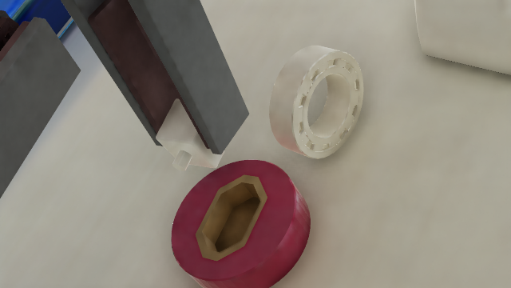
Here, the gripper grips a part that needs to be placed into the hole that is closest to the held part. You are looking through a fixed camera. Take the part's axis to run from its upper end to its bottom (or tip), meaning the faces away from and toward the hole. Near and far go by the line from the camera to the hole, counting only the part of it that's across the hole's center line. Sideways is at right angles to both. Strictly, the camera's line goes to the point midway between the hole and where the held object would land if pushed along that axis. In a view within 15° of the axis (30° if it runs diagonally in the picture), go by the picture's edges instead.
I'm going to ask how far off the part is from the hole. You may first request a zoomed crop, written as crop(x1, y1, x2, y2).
crop(140, 68, 360, 288)
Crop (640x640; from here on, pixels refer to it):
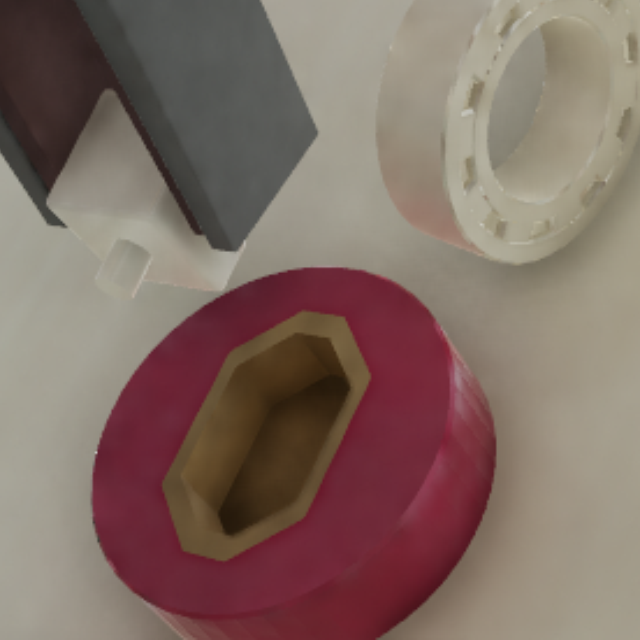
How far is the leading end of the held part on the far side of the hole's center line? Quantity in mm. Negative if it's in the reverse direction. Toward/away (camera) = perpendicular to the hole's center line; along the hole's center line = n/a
+9.6
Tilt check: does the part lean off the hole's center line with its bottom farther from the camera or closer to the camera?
farther
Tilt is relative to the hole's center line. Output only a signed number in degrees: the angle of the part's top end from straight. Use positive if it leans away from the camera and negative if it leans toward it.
-2
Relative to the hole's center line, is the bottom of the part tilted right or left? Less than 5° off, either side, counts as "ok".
ok
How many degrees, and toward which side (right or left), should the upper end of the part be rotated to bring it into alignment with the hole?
3° to the right
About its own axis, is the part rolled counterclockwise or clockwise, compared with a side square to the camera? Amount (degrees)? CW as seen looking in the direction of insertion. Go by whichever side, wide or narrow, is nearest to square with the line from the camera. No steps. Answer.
counterclockwise, 30°
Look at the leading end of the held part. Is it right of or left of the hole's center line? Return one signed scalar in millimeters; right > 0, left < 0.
+9.8
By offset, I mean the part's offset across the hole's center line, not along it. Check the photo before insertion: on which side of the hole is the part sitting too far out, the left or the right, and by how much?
The right, 9.8 mm
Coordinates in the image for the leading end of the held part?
(198, 228)
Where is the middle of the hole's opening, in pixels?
(265, 431)
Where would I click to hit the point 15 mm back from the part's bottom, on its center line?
(135, 160)
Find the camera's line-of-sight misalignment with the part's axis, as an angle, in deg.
46°
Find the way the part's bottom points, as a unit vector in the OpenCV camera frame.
[0.44, 0.53, 0.72]
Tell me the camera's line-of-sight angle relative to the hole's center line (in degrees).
43°
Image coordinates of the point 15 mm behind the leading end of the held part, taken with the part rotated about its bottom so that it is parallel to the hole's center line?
(138, 153)
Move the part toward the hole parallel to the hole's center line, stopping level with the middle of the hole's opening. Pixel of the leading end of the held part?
(288, 341)
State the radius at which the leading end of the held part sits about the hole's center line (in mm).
13.7 mm
